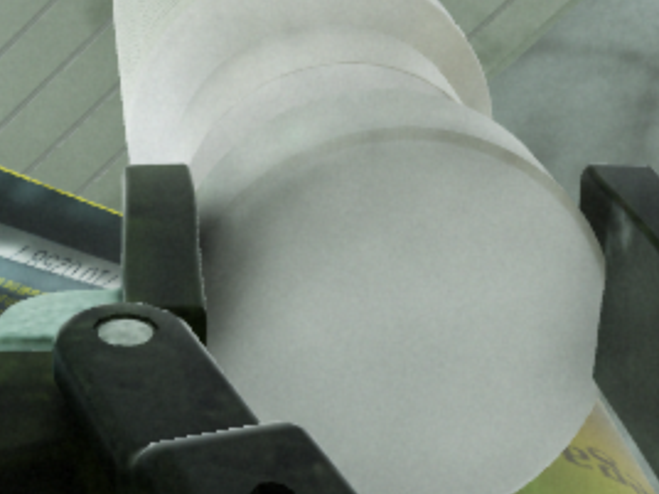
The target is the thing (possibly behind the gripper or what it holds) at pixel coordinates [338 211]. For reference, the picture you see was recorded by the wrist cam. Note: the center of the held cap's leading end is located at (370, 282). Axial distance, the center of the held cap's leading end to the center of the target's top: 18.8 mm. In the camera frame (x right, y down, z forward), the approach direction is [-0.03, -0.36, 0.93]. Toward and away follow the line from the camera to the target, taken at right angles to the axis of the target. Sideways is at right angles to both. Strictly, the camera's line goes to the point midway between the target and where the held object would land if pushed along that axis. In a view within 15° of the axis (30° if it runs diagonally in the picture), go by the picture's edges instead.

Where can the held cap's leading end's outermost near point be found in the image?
(298, 102)
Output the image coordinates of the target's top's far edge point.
(389, 339)
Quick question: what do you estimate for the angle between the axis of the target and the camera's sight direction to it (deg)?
28
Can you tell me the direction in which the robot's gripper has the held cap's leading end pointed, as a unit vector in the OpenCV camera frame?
[0.00, -0.26, 0.97]
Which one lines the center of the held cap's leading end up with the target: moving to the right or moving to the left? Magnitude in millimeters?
0.4 mm left
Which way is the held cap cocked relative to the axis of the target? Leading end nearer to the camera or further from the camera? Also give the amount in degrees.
6° further
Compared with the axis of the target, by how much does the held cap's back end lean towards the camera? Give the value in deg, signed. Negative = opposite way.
+6
